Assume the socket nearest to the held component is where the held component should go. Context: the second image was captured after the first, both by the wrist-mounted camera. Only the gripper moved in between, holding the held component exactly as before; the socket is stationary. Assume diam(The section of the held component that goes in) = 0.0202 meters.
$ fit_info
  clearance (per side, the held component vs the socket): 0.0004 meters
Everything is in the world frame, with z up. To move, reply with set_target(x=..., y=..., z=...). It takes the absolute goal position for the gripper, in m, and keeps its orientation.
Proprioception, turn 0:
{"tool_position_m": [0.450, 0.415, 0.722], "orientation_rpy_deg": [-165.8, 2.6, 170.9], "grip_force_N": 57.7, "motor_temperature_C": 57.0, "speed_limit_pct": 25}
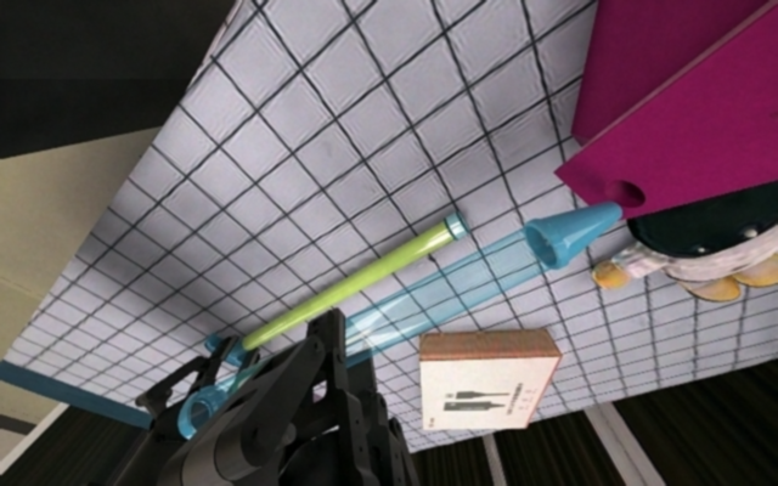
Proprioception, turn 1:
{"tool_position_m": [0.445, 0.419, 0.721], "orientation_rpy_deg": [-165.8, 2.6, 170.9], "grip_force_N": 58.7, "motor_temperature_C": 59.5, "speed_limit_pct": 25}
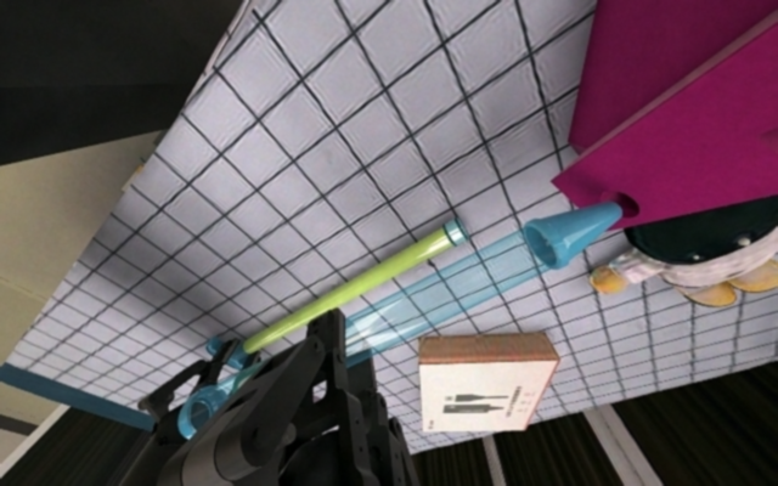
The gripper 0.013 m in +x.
set_target(x=0.458, y=0.419, z=0.721)
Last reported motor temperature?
59.5 C
